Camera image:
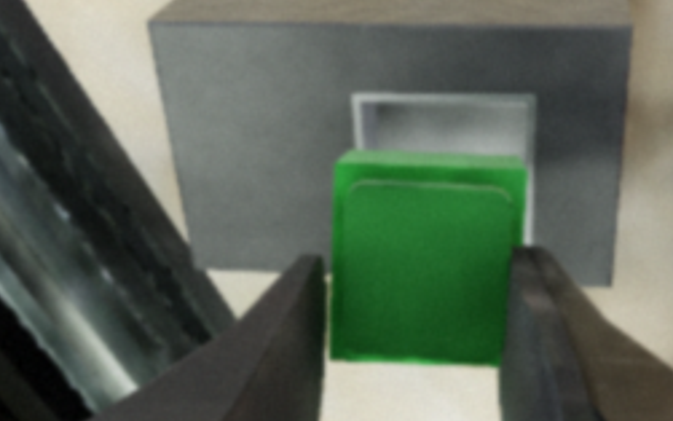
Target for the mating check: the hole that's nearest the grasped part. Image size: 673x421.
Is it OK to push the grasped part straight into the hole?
No. Tilt the grasped part's rear end 2° left and 21° away from the camera, pivoting on its leading end. Twist it 3° counterclockwise, as seen from its rear end. Shift the grasped part 3 mm towards the camera. Then push it straight in.

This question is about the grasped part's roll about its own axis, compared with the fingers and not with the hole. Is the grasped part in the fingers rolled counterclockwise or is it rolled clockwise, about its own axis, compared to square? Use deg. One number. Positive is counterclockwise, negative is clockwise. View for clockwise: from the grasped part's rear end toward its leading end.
-3

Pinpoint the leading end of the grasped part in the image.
(429, 241)

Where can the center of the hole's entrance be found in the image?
(444, 180)

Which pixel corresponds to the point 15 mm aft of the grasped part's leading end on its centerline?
(428, 260)

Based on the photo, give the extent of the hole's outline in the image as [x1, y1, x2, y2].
[359, 99, 527, 256]

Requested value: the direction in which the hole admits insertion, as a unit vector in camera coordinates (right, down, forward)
[0.13, -0.49, 0.86]

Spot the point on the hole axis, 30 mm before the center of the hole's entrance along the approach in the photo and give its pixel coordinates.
(424, 267)

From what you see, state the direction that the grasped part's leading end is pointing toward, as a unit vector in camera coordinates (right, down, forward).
[0.01, -0.16, 0.99]

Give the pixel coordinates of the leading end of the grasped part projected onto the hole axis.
(433, 227)

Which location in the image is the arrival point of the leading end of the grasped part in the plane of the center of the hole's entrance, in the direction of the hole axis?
(441, 193)
